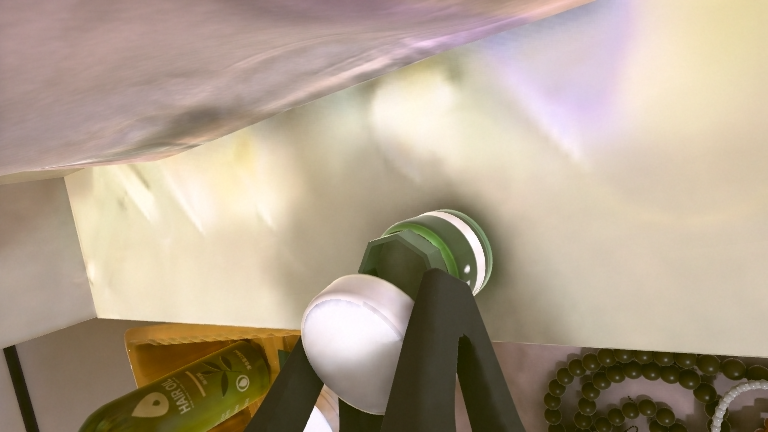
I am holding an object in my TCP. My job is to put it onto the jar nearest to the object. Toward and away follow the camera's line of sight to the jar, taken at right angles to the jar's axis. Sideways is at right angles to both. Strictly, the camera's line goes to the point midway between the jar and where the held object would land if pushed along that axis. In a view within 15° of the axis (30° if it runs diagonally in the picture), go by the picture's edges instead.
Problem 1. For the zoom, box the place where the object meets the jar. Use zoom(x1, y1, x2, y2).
zoom(300, 172, 560, 432)
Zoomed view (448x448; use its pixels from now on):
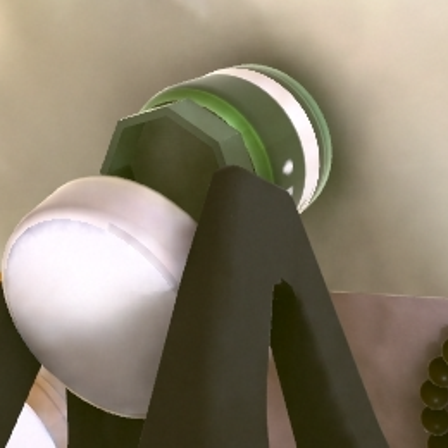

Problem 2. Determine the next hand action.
Swing the object's tail end 10° up in the image, pivoting on its leading end. Shift the object 9.0 mm up in the image and 1.5 mm farther from the camera. Then slide it straight on.

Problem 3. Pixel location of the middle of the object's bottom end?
[132, 279]

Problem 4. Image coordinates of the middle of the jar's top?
[166, 189]

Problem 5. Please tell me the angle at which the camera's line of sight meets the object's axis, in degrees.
47

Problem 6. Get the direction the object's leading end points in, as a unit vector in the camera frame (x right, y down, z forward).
[0.51, -0.34, 0.79]

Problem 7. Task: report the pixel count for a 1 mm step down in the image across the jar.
6.5

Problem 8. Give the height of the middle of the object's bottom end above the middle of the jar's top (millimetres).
16.9

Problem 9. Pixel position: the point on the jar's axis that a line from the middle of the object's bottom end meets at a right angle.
[95, 224]

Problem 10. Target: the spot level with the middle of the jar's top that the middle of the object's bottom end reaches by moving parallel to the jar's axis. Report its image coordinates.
[201, 238]
